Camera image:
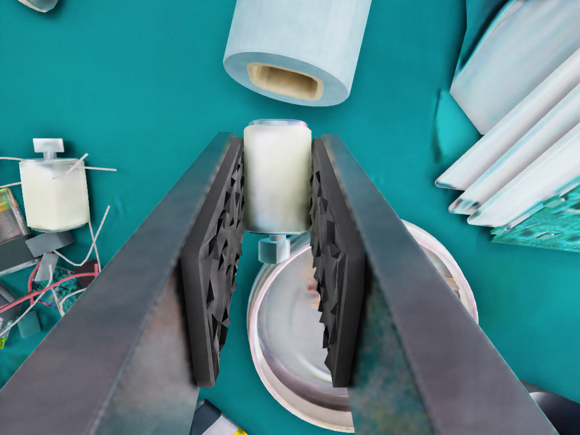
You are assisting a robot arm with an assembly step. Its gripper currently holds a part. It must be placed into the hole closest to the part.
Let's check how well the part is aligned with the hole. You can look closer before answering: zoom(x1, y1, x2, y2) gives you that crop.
zoom(140, 0, 480, 340)
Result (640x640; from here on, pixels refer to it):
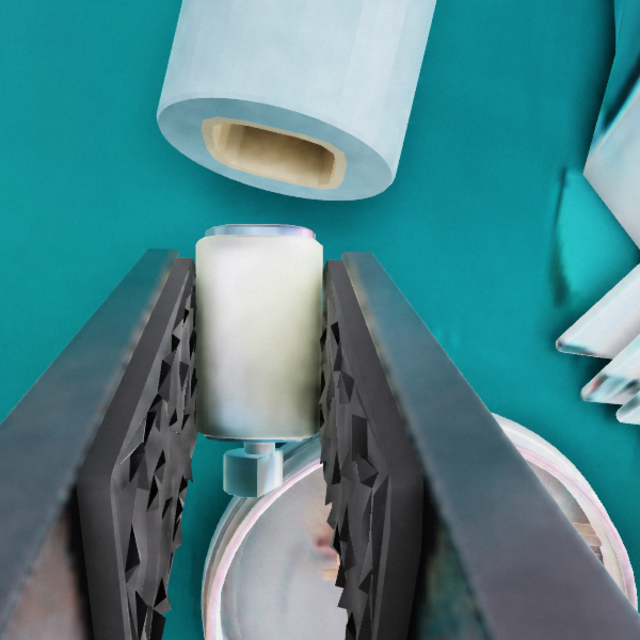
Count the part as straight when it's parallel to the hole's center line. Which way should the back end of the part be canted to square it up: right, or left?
It should be canted left.
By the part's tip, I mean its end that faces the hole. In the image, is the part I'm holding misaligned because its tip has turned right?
No
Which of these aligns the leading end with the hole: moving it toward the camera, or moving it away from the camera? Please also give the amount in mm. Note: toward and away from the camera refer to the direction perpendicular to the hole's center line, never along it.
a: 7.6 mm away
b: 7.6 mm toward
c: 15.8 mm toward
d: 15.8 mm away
a
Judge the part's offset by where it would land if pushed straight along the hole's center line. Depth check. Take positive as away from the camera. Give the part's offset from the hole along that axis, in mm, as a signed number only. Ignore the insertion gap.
-7.6
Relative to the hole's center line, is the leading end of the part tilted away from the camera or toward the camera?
toward
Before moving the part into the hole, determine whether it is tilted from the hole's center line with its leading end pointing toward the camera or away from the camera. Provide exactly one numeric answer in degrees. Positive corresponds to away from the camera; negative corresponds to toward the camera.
-4
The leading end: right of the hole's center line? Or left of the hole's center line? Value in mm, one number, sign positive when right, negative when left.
0.3
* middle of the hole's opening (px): (275, 156)
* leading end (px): (260, 231)
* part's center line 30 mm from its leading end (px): (259, 469)
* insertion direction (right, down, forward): [0.23, -0.97, -0.01]
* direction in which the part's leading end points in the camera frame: [0.01, -0.99, -0.10]
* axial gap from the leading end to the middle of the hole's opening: 12.1 mm
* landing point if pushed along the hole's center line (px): (282, 136)
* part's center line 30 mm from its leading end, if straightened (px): (206, 465)
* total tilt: 14°
